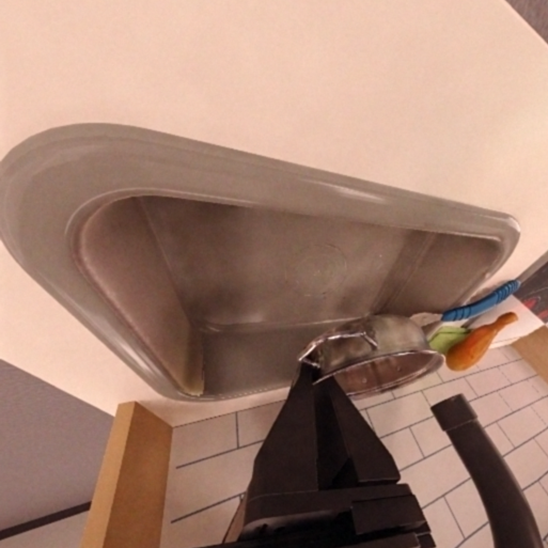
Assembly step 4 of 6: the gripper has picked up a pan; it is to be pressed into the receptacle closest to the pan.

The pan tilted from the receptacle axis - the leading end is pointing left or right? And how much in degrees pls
Right, 8°
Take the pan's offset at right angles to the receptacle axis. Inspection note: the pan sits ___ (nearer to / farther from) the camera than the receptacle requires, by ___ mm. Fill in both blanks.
Farther from, 15.5 mm
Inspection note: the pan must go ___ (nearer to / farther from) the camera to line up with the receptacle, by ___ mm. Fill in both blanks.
Nearer to, 15.5 mm
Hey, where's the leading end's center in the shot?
(361, 344)
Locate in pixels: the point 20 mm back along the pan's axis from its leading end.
(368, 368)
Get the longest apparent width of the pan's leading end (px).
110 px
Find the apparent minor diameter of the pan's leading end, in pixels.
45 px
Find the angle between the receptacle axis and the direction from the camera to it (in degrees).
59°
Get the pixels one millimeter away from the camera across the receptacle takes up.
0.7
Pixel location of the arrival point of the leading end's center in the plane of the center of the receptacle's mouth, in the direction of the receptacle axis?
(356, 335)
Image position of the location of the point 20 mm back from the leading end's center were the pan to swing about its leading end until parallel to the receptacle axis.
(371, 367)
